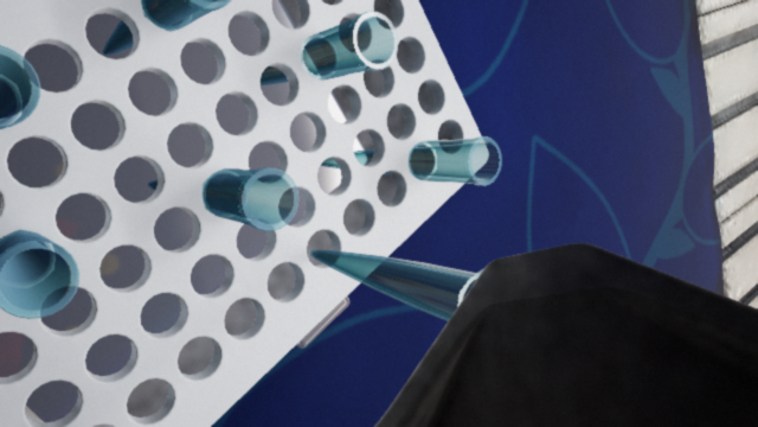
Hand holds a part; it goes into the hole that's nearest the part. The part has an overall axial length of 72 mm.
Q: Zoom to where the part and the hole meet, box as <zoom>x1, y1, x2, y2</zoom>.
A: <zoom>280, 170, 470, 360</zoom>
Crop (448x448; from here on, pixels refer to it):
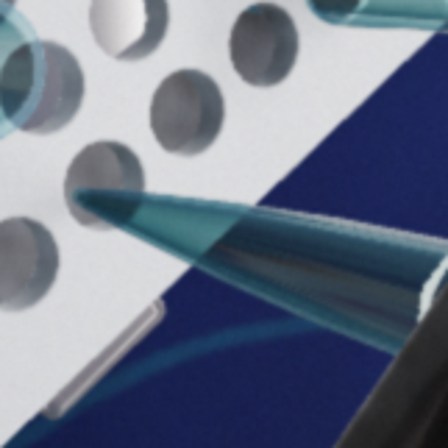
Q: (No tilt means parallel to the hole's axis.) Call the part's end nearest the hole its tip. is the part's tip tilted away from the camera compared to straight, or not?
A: yes
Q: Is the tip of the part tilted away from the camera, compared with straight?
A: Yes
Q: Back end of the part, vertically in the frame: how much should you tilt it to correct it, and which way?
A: 2°, up
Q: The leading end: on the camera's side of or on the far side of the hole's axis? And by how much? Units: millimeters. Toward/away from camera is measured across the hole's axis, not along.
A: camera's side, 2.3 mm
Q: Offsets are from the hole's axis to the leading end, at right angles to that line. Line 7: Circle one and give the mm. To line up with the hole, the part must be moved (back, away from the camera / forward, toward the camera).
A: Back, away from the camera, 2.3 mm
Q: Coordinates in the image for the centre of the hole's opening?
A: [105, 186]
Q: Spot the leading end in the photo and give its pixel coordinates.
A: [80, 196]
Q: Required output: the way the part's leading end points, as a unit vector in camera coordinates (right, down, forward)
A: [-0.50, -0.06, 0.86]
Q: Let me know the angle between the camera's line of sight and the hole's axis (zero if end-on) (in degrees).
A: 31 degrees
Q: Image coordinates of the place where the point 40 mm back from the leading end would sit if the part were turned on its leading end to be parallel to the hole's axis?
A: [399, 269]
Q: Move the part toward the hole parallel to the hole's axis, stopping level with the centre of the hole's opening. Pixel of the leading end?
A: [79, 196]
